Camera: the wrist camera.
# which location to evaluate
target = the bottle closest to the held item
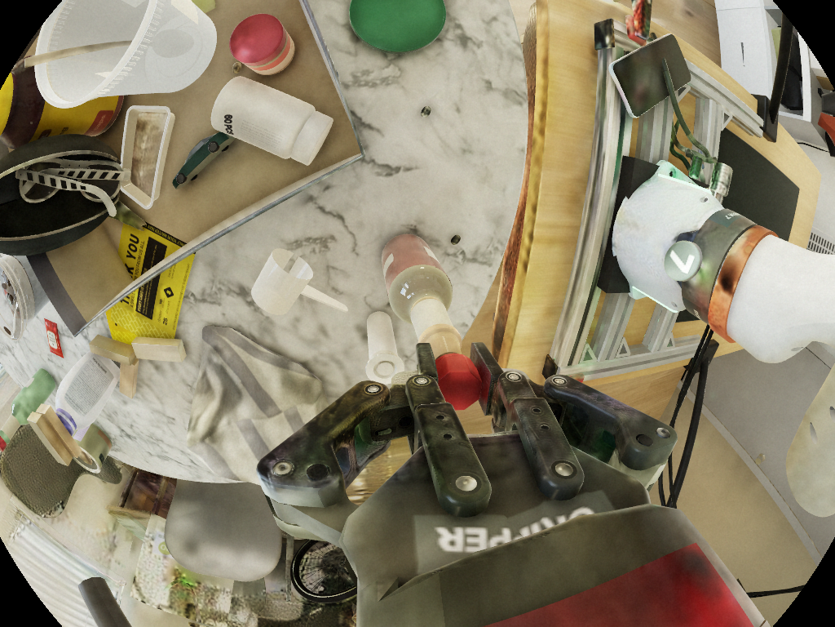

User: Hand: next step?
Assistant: Tilt the held item's tail end 3° right and 6° to the far side, pivoting on its leading end. Shift the held item 8 mm to the far side. Then push it straight on.
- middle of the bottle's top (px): (448, 365)
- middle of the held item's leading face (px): (451, 373)
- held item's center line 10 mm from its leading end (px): (455, 385)
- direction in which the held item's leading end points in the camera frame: [-0.08, -0.43, 0.90]
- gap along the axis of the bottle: 17 mm
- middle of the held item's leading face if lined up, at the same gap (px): (455, 384)
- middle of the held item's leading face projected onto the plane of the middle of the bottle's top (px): (444, 353)
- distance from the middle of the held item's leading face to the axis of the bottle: 8 mm
